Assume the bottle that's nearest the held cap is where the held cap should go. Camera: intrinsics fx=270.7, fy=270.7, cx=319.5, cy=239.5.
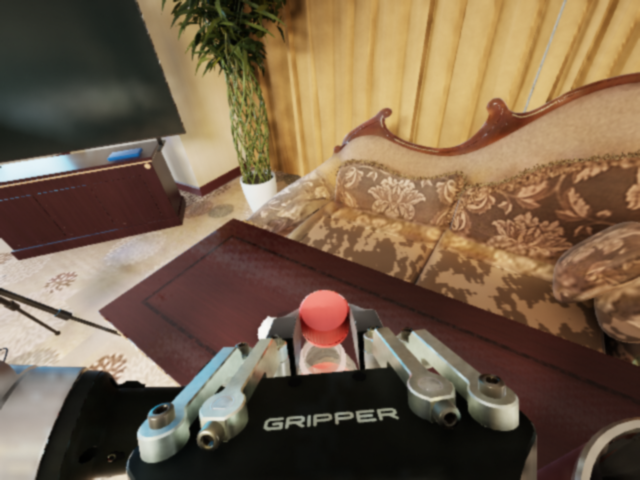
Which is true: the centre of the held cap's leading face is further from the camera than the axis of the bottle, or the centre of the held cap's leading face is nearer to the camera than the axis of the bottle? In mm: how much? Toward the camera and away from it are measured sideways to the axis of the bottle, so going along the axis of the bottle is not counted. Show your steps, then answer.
Bottom at (325, 324), bottle at (322, 358)
Gap along the axis ≈ 30.7 mm
Pushed straight on, it lands at (327, 349)
Its miss has a component of 7.3 px further from the camera
Scale that way ≈ 1.37 px/mm
Offset = 7.3 / 1.37 = 5.3 mm
Answer: Further, 5.3 mm
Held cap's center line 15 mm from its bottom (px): (324, 311)
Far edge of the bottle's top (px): (320, 336)
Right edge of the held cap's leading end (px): (349, 321)
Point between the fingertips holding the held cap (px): (324, 310)
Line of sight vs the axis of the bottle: 28°
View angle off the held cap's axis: 29°
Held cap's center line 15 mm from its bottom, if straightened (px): (323, 309)
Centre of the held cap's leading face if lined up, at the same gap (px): (319, 332)
